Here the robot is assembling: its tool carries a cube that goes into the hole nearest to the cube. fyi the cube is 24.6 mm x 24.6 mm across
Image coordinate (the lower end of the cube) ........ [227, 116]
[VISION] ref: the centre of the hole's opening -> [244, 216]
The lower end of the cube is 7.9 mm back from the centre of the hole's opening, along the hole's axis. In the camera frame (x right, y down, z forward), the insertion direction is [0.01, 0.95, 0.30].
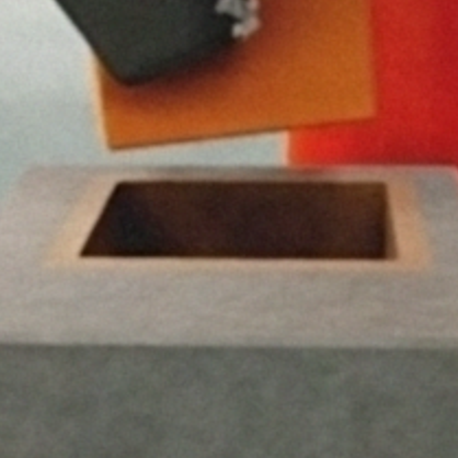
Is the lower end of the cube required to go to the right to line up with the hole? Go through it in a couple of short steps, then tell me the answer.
Lower end at [227, 116], hole at [244, 216]
Gap along the axis ≈ 7.9 mm
Pushed straight in, it lands at [228, 195]
Its miss has a component of 16.2 px to the left
Scale that way ≈ 10.46 px/mm
Offset = 16.2 / 10.46 = 1.5 mm
So: Yes
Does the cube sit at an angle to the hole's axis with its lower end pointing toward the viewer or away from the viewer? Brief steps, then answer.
If it were straight, the cube would be seen about 78° from end-on
It's seen about 80° from end-on
Its upper end leans 80 - 78 = 2° away from the viewer, so its lower end points toward the viewer
So: Toward
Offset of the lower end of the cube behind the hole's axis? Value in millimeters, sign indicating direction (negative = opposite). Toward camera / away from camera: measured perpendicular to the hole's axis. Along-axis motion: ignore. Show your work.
Lower end at [227, 116], hole at [244, 216]
Gap along the axis ≈ 7.9 mm
Pushed straight in, it lands at [228, 195]
Its miss has a component of 21.5 px away from the viewer
Scale that way ≈ 2.7 px/mm
Offset = 21.5 / 2.7 = 8.0 mm
So: 8.0
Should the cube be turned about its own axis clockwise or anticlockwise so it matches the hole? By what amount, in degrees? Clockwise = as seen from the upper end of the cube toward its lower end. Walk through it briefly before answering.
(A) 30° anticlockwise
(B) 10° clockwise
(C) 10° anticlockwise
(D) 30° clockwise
Across its lower end, its midline runs from [100, 131] to [352, 101]
Matched to the hole, that would run from [101, 127] to [354, 105]
So it's rolled about 10° anticlockwise
So: B
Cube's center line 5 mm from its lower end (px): [222, 64]
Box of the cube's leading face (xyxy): [96, 84, 379, 154]
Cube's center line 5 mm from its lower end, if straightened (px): [227, 64]
